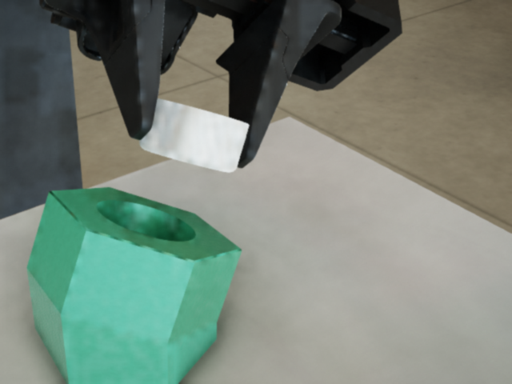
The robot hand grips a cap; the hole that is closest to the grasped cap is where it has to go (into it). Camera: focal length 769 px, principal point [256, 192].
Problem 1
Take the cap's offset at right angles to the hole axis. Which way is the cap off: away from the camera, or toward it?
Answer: toward

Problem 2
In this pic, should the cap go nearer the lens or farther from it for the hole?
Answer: Farther

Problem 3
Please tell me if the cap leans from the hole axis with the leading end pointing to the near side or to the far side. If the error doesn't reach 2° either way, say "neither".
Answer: Near side

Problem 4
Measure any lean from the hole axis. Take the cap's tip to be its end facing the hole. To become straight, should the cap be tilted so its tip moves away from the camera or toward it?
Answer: It should be tilted so its tip moves away from the camera.

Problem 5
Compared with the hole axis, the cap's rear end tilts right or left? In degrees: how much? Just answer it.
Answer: Left, 3.0°
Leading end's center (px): [187, 161]
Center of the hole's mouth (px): [147, 220]
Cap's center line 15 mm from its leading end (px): [197, 122]
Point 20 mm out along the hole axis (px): [163, 171]
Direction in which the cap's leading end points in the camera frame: [-0.26, 0.96, 0.05]

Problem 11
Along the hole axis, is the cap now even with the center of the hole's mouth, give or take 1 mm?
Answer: No
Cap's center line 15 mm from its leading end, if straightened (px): [199, 123]
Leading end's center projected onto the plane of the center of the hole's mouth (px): [165, 228]
